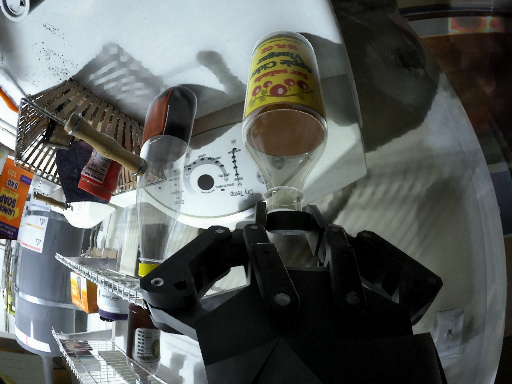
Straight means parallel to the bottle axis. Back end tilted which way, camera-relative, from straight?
Away from the camera.
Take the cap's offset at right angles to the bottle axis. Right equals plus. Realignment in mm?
-3.9 mm
